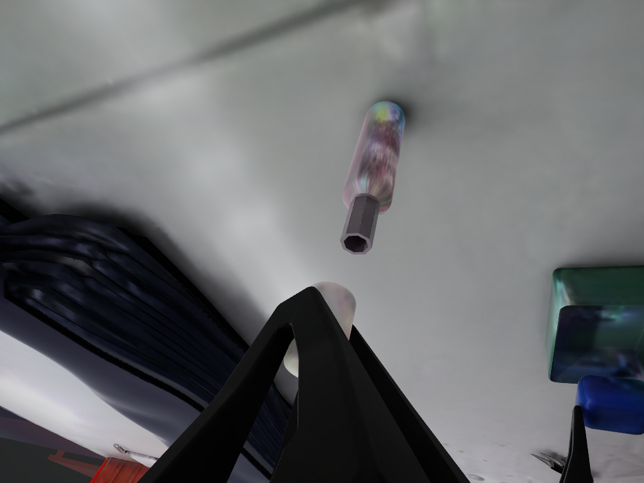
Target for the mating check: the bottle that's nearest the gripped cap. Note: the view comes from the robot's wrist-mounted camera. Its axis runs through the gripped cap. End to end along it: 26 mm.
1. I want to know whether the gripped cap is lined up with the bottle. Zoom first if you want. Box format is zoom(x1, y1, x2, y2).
zoom(250, 180, 420, 350)
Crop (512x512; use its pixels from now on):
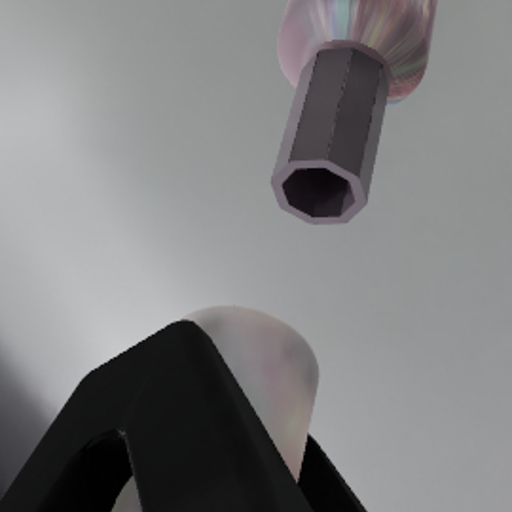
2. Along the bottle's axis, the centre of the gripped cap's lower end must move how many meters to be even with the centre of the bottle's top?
0.0316 m
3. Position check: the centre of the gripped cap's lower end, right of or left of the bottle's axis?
Left
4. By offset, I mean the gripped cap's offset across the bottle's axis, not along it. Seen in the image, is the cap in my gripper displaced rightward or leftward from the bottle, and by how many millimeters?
Leftward, 3.9 mm
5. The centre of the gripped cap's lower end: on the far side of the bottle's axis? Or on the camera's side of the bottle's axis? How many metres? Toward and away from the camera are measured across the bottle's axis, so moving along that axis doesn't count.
0.0069 m to the camera's side
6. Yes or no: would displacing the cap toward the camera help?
No
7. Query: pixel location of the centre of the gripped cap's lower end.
(244, 352)
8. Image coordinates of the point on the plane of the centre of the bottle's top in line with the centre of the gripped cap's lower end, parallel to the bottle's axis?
(297, 150)
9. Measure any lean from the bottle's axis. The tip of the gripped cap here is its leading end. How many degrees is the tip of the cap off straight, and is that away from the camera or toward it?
3°, away from the camera
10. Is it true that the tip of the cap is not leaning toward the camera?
Yes
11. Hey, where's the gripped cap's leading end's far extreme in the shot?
(234, 397)
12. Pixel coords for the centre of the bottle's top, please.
(318, 193)
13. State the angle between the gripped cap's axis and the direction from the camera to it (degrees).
53
